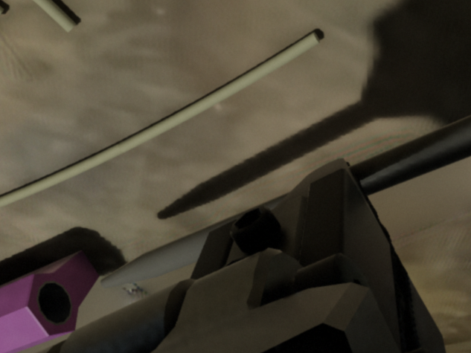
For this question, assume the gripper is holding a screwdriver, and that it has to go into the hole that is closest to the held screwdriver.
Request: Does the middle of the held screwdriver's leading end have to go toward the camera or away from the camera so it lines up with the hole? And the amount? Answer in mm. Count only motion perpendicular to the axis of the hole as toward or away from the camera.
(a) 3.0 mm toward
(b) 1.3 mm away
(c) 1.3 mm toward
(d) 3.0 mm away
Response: d

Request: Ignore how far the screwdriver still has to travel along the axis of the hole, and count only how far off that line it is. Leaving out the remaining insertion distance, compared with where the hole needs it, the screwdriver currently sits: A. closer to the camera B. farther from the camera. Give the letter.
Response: A

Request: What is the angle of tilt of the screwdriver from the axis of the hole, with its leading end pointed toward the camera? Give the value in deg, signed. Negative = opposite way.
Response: -8

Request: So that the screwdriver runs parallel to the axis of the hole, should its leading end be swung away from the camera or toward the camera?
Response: toward
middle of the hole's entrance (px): (55, 302)
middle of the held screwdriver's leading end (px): (104, 283)
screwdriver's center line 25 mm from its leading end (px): (185, 250)
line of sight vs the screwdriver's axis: 44°
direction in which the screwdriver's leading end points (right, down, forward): [-0.80, 0.33, 0.49]
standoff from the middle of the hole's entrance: 18.3 mm
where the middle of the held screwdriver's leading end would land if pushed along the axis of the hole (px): (46, 306)
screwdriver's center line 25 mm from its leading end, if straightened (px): (193, 247)
